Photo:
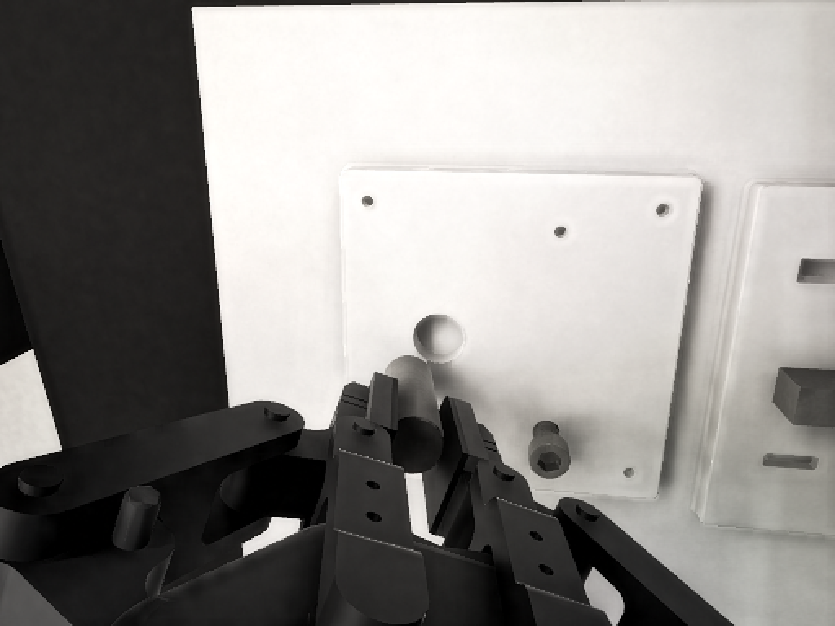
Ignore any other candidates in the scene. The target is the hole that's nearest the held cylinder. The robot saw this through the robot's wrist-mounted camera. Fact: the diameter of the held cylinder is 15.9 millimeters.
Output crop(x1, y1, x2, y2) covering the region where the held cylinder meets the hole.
crop(270, 230, 510, 470)
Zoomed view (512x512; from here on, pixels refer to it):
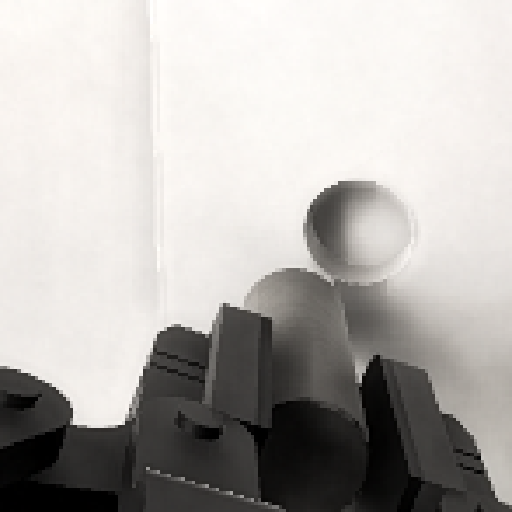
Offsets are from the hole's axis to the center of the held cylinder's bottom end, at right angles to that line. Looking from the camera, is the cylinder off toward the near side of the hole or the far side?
Far side
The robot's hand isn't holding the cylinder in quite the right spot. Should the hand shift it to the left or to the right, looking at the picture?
It should shift it to the right.
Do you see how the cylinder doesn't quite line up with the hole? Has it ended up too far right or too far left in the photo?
It's ended up too far left.
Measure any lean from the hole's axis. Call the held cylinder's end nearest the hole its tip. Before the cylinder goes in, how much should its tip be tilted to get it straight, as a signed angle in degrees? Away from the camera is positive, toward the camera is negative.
-6.5°
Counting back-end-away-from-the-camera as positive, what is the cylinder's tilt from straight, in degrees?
-6.5 degrees
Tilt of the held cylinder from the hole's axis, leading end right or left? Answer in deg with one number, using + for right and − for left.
-9.0
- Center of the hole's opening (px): [358, 232]
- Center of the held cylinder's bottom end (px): [292, 316]
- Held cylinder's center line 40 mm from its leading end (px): [301, 428]
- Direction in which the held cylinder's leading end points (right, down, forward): [-0.04, -0.25, 0.97]
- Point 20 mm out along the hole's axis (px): [343, 280]
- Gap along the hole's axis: 9.6 mm
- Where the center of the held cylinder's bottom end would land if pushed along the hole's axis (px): [301, 292]
